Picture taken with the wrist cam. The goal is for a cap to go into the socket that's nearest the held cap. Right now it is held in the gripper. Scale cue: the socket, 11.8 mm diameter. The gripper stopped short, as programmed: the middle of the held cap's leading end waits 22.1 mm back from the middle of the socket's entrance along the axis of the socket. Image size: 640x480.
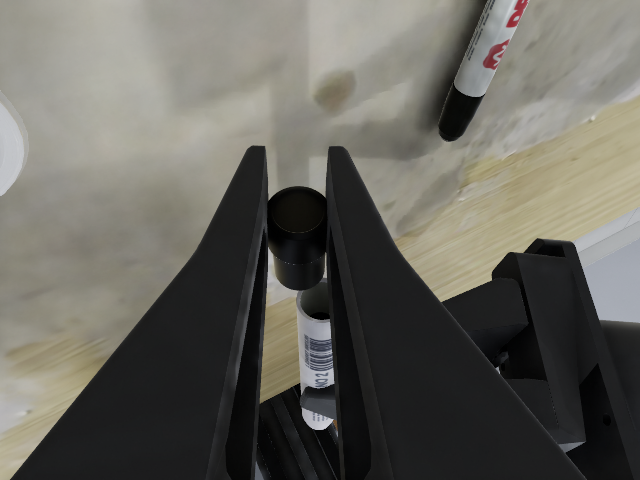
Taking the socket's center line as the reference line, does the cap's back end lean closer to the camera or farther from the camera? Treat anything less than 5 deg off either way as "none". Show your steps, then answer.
Leading end at [299, 269]
20 mm back along its center line: [298, 221]
If it were straight, that would be at [297, 219]
The difference has a component of 2.3 px closer to the camera
At about 3.94 px/mm, that's 2.3 / 3.94 = 0.6 mm
Its back end leans asin(0.6 / 20) = 2° that way, so its leading end points farther from the camera
Final answer: none

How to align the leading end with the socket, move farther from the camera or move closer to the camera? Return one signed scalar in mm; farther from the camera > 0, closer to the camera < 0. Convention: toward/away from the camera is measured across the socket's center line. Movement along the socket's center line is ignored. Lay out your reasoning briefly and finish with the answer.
Leading end at [299, 269], socket at [322, 299]
Gap along the axis ≈ 22.1 mm
Pushed straight in, it lands at [301, 312]
Its miss has a component of 12.6 px closer to the camera
Scale that way ≈ 3.31 px/mm
Offset = 12.6 / 3.31 = 3.8 mm
Final answer: 3.8

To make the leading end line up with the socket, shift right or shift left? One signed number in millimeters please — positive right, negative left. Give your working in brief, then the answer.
Leading end at [299, 269], socket at [322, 299]
Gap along the axis ≈ 22.1 mm
Pushed straight in, it lands at [301, 312]
Its miss has a component of 20.8 px left
Scale that way ≈ 3.7 px/mm
Offset = 20.8 / 3.7 = 5.6 mm
Final answer: 5.6

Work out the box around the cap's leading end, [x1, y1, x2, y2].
[274, 248, 324, 292]

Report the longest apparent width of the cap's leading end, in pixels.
50 px

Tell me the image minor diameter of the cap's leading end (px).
43 px

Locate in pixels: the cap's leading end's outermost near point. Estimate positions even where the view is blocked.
[299, 292]

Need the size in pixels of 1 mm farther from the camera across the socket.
3.3

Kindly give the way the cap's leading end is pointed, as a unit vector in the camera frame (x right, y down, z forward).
[-0.02, 0.53, 0.84]
